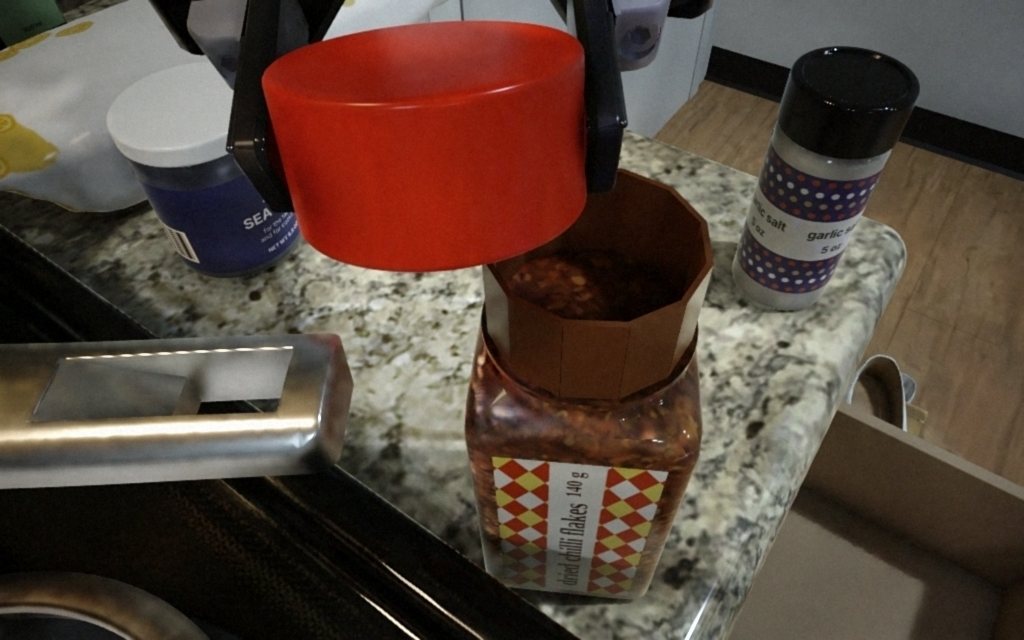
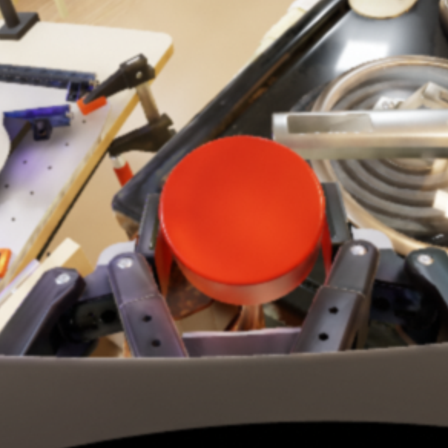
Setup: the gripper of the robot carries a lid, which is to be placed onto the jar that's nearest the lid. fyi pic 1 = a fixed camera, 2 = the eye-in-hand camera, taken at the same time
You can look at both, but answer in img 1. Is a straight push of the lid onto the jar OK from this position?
No. Tilt the lid's back end 2 degrees right and 16 degrees closer to the camera, pivoting on its lower end. Shift the lid 30.7 mm right and 3.4 mm farther from the camera. Then slide it straight on.
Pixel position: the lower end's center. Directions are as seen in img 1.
[443, 205]
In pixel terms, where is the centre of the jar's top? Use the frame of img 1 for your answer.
[595, 238]
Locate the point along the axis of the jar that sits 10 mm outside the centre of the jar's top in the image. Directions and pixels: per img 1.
[599, 202]
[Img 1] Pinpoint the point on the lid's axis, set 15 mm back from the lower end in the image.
[433, 130]
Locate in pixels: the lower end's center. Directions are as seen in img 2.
[246, 235]
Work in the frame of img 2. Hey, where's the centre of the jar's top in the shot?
[171, 266]
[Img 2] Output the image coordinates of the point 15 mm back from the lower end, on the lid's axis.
[243, 220]
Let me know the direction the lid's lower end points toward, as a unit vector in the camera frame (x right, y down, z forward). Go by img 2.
[0.11, 0.37, 0.92]
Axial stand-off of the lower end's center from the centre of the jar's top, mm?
13.1 mm
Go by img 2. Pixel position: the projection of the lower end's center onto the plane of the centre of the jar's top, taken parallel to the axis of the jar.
[249, 255]
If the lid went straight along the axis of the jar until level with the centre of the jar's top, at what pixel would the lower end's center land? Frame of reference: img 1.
[450, 253]
